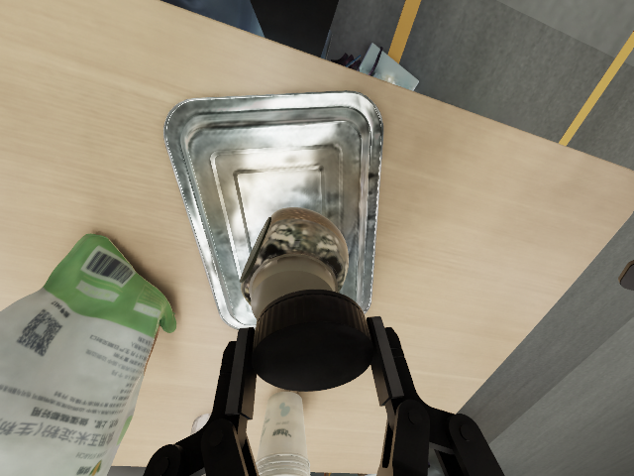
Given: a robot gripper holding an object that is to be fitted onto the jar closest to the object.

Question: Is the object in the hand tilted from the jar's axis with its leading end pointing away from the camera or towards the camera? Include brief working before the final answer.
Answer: Leading end at [311, 328]
10 mm back along its center line: [312, 344]
If it were straight, that would be at [312, 343]
The difference has a component of 1.4 px away from the camera
At about 1.28 px/mm, that's 1.4 / 1.28 = 1.1 mm
Its tail end leans asin(1.1 / 10) = 6° that way, so its leading end points towards the camera
Final answer: Towards
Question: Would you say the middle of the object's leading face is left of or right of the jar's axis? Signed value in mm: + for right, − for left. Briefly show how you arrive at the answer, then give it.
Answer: Leading end at [311, 328], jar at [293, 305]
Gap along the axis ≈ 19.3 mm
Pushed straight on, it lands at [310, 305]
Its miss has a component of 16.4 px right
Scale that way ≈ 1.53 px/mm
Offset = 16.4 / 1.53 = 10.7 mm
Final answer: 10.7
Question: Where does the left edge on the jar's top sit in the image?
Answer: [250, 306]
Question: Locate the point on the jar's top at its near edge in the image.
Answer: [292, 269]
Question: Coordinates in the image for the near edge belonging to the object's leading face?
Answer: [312, 288]
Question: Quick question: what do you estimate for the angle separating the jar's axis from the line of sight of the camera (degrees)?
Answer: 42°
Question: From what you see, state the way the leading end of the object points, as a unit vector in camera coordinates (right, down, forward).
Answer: [-0.07, -0.53, 0.84]
